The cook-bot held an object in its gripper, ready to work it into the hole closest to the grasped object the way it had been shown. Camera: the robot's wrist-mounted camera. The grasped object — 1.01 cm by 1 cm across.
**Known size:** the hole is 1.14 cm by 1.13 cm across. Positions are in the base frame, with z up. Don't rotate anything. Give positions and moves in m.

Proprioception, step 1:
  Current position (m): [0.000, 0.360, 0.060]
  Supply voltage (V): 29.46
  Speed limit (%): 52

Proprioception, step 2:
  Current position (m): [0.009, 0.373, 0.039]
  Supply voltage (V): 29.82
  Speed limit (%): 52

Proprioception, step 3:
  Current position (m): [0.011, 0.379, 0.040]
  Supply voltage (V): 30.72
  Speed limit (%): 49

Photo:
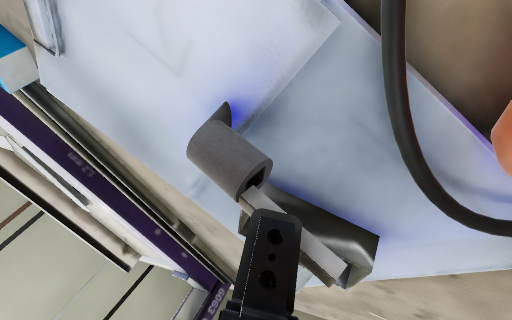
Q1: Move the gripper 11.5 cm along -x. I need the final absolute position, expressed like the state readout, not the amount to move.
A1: [-0.104, 0.379, 0.040]
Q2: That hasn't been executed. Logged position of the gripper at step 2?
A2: [0.009, 0.373, 0.039]
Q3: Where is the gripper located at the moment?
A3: [0.011, 0.379, 0.040]
